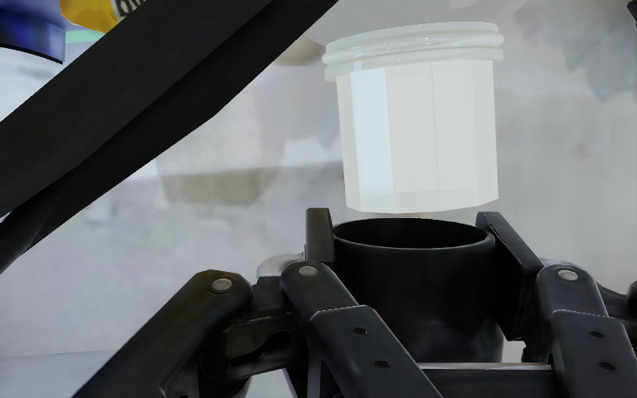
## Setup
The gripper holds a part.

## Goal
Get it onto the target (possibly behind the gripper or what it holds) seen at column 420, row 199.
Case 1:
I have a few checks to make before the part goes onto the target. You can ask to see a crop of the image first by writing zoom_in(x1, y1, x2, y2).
zoom_in(220, 30, 560, 370)
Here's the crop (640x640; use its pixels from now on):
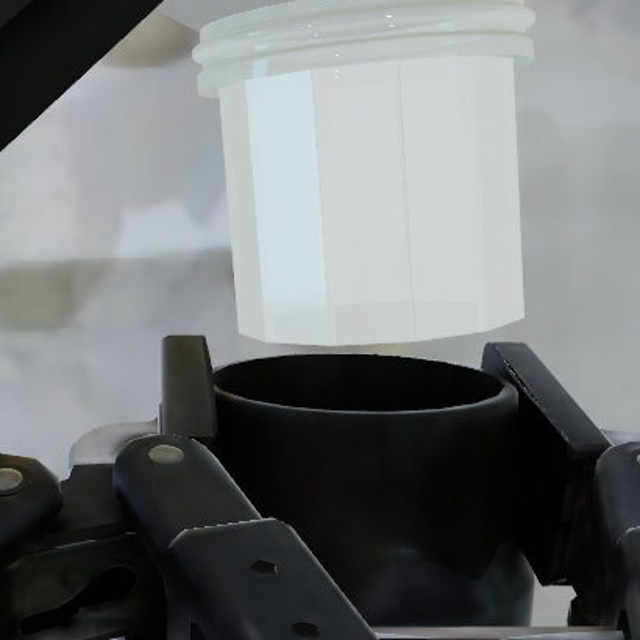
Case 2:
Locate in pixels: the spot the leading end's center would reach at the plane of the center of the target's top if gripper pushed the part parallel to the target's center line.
[350, 322]
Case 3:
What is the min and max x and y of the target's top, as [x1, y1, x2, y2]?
[242, 299, 523, 346]
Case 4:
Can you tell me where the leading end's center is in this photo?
[353, 378]
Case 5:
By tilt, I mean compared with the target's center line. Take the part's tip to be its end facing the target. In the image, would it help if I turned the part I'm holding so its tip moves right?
No
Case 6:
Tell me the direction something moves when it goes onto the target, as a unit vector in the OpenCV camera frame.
[-0.09, -0.99, -0.14]
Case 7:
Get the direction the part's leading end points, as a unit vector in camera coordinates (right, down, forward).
[-0.01, -0.99, -0.14]
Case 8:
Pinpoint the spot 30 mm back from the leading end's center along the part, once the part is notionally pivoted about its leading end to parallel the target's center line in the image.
[366, 569]
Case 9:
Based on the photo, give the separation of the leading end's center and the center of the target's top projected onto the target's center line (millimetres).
8.5 mm
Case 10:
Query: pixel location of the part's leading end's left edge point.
[198, 374]
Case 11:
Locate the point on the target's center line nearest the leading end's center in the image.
[382, 376]
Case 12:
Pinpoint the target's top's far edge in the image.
[375, 301]
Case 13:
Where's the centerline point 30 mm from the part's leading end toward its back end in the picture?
[350, 569]
